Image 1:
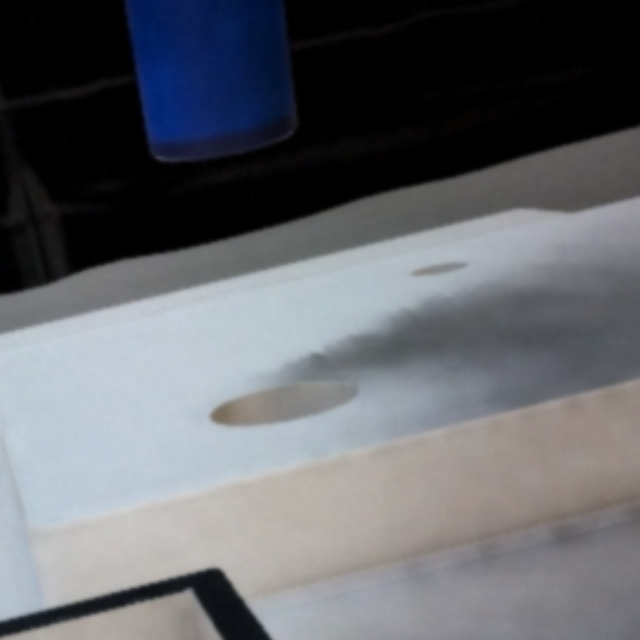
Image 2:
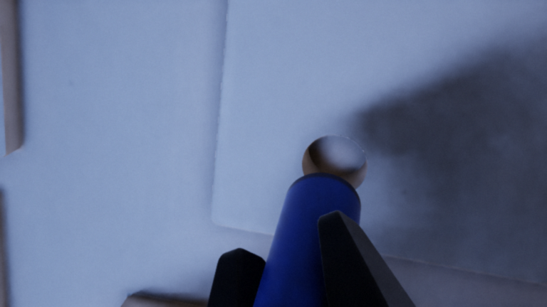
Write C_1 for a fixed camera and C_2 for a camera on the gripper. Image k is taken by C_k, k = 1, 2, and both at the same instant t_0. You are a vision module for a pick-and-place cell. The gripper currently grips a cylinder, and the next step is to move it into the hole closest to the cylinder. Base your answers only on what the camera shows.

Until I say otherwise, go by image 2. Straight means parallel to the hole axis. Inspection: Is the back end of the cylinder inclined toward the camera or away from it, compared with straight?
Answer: The back end is inclined 8° away from the camera.
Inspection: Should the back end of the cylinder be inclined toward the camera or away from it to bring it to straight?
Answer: The back end should be inclined 8° toward the camera.
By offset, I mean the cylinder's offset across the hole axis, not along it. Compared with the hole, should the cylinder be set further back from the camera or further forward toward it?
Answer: Further back
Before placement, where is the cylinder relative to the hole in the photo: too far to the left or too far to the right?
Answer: It's too far to the left.
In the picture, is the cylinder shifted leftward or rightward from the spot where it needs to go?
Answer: It's shifted leftward.
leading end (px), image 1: [223, 143]
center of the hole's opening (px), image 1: [282, 402]
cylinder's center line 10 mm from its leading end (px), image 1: [210, 49]
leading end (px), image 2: [322, 204]
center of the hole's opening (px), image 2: [334, 165]
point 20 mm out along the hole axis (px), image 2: [328, 197]
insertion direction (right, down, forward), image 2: [0.17, -0.34, 0.93]
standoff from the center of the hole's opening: 30 mm
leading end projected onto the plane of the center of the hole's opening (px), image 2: [333, 156]
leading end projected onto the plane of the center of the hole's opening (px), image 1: [270, 399]
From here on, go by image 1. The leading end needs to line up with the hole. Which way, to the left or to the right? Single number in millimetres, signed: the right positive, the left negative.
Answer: 1
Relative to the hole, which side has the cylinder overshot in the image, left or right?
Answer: Left
